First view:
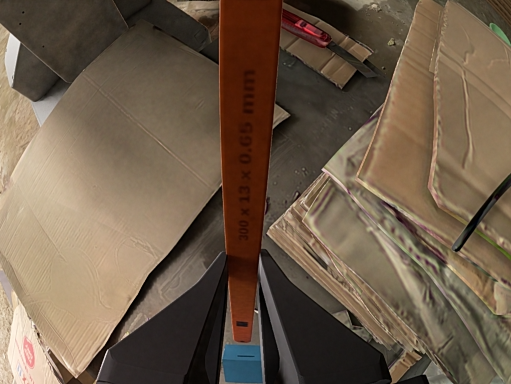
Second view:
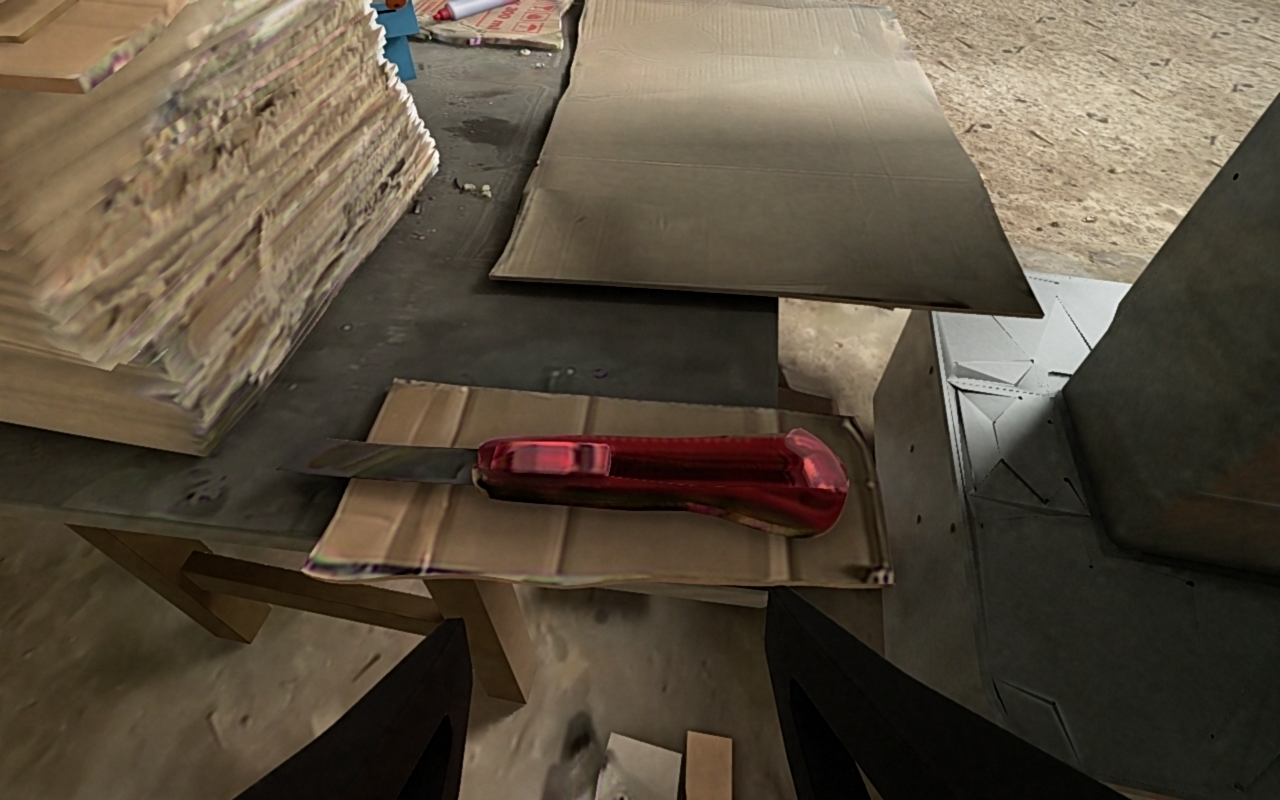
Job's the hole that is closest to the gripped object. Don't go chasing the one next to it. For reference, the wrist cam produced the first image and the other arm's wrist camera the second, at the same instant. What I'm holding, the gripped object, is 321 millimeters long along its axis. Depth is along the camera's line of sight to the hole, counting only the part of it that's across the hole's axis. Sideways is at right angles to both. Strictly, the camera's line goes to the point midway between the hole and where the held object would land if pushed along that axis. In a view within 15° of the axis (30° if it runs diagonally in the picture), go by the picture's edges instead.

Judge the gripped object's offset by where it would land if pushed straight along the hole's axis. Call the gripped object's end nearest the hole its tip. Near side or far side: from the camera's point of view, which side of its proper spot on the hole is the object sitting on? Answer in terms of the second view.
Far side
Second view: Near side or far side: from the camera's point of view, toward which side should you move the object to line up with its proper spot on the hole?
Near side
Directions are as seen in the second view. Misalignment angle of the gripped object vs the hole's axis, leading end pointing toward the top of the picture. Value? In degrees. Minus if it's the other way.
-31
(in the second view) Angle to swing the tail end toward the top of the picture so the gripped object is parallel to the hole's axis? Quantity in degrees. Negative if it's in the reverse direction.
-31
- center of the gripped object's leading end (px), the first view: (242, 342)
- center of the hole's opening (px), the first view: (246, 356)
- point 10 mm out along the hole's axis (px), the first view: (245, 348)
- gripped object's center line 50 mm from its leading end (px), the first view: (242, 323)
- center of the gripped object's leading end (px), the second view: (396, 9)
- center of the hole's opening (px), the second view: (385, 11)
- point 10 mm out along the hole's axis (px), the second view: (389, 11)
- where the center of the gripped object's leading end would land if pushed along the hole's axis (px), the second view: (388, 10)
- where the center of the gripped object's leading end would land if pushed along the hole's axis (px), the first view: (243, 356)
